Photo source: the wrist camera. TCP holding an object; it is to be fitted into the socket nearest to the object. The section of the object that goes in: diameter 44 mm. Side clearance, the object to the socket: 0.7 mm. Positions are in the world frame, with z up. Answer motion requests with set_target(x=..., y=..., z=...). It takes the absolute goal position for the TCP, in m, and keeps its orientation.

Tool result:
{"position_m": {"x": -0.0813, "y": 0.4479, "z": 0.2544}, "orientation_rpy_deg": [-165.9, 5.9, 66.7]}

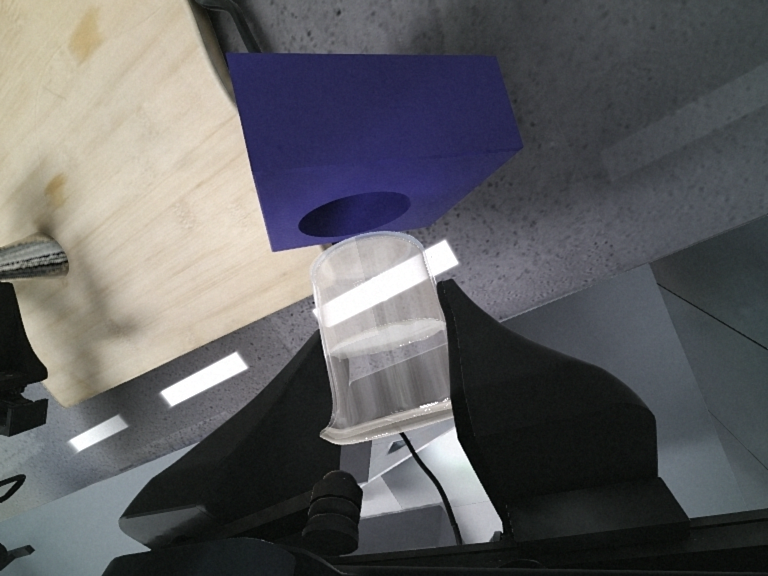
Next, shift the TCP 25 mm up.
set_target(x=-0.0813, y=0.4479, z=0.2794)
